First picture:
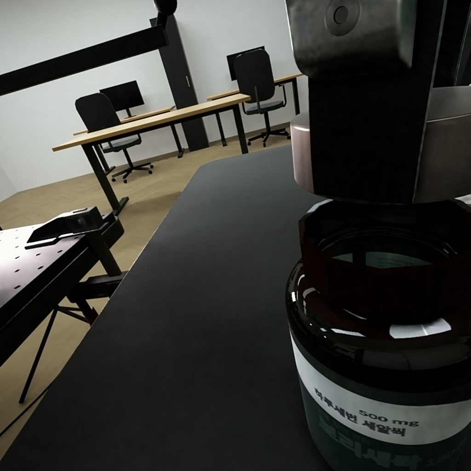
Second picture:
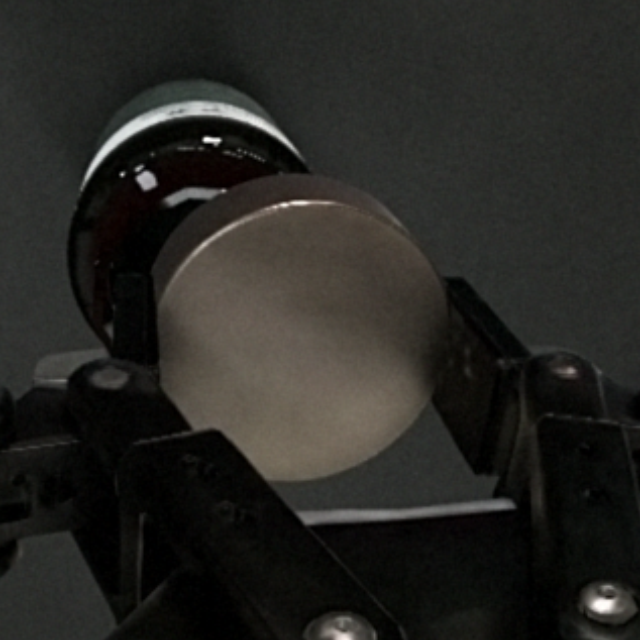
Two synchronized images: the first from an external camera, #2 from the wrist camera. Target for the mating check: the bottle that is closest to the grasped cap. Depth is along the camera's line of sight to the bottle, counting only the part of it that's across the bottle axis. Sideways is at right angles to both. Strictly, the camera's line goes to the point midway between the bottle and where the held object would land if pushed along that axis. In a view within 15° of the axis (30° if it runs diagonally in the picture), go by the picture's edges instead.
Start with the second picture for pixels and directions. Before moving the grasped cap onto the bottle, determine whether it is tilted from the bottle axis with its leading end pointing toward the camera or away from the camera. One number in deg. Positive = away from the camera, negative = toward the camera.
-3
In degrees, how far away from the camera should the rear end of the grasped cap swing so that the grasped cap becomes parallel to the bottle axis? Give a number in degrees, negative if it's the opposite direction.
-3
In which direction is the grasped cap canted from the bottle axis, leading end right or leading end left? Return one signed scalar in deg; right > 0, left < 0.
-1
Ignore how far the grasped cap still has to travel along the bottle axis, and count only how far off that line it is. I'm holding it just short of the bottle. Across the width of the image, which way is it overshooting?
To the right.
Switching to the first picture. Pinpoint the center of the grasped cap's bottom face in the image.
(383, 167)
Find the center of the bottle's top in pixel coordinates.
(380, 220)
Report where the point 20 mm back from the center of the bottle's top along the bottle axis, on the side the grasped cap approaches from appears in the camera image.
(382, 153)
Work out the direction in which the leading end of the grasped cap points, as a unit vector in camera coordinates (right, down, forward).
[0.17, 0.86, 0.49]
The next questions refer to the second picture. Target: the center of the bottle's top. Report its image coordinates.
(210, 302)
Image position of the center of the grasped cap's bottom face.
(285, 311)
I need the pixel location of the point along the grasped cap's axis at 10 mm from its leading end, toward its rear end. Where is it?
(294, 333)
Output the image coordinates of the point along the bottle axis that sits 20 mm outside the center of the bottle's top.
(216, 342)
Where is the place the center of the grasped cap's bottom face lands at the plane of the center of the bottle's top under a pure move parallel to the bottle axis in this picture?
(278, 291)
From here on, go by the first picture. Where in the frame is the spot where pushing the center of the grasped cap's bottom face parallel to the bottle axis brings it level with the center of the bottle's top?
(382, 199)
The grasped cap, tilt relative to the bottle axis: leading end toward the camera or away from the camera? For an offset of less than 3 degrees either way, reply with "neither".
neither
